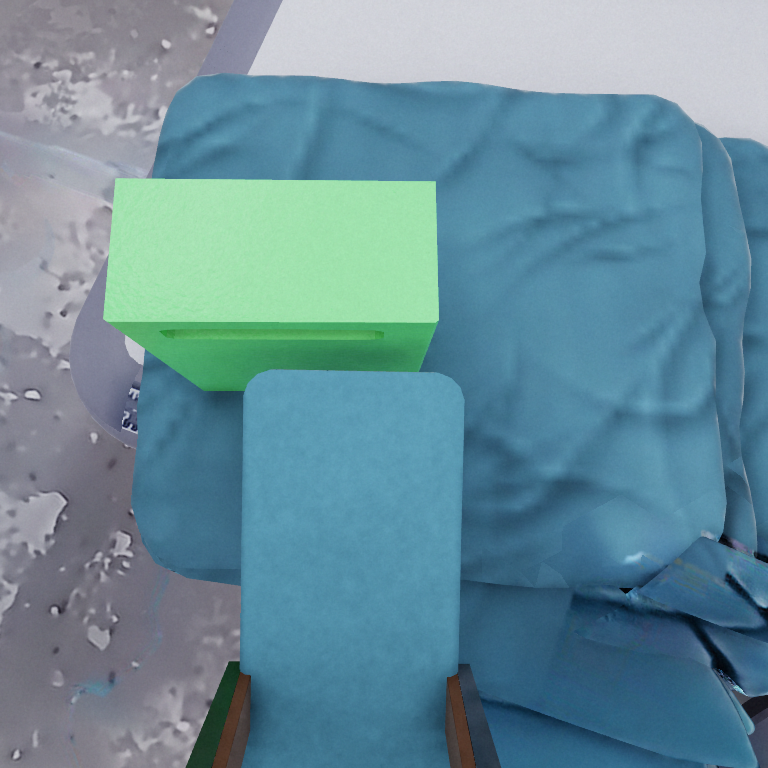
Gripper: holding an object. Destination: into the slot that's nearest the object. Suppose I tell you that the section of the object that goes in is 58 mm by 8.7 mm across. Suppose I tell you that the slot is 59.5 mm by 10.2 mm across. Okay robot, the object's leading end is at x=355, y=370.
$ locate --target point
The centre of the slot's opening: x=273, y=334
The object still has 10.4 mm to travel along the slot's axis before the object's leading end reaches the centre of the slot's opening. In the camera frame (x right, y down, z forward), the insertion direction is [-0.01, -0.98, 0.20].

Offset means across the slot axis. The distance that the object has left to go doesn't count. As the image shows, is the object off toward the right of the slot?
Yes
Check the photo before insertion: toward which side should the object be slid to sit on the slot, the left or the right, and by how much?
The left, 21.8 mm
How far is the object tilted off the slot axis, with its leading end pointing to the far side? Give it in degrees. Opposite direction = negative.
-13
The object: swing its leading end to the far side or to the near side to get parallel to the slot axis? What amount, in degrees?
13° to the far side
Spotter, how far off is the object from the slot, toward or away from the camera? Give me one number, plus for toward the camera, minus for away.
+3.5 mm
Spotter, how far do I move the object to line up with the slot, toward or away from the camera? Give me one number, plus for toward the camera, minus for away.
-3.5 mm
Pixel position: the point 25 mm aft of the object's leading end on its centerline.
x=353, y=464
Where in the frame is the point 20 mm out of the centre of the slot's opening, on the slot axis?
x=271, y=407
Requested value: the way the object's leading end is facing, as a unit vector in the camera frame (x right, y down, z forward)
[0.02, -1.00, -0.04]
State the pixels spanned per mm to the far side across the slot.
1.0
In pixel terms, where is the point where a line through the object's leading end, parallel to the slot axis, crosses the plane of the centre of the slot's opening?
x=355, y=333
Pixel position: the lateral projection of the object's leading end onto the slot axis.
x=272, y=372
